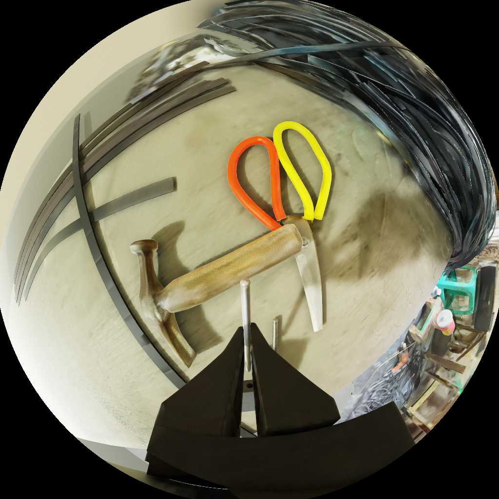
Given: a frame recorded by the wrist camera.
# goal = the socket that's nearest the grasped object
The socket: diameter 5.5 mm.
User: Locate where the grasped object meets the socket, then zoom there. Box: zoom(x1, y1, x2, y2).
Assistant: zoom(210, 310, 310, 410)
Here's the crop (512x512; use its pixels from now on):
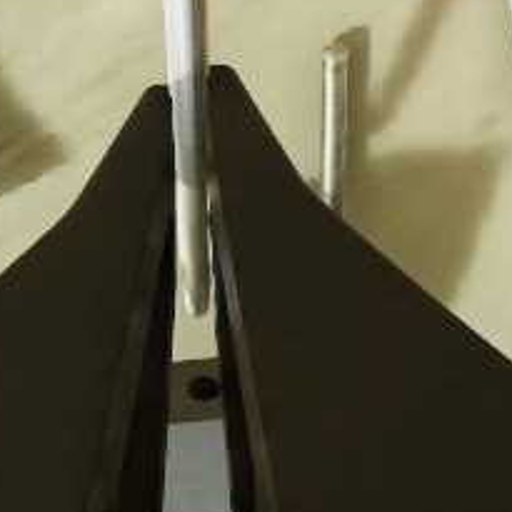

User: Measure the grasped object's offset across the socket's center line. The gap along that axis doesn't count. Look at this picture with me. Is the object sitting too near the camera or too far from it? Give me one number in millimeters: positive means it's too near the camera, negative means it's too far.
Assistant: -10 mm

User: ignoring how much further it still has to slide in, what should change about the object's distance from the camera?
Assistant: make it closer

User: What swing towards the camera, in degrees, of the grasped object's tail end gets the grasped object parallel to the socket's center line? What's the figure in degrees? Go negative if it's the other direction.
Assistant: -15
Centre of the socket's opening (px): (203,388)
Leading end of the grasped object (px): (198,309)
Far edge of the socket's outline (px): (203,376)
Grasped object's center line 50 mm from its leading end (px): (190,139)
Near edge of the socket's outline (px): (204,400)
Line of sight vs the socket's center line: 36°
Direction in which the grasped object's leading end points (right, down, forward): [0.02, 0.91, 0.42]
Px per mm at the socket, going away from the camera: 4.5
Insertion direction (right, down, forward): [0.01, 0.99, 0.17]
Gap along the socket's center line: 11 mm
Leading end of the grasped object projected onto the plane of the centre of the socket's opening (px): (199,347)
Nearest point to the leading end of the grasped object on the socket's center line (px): (203,351)
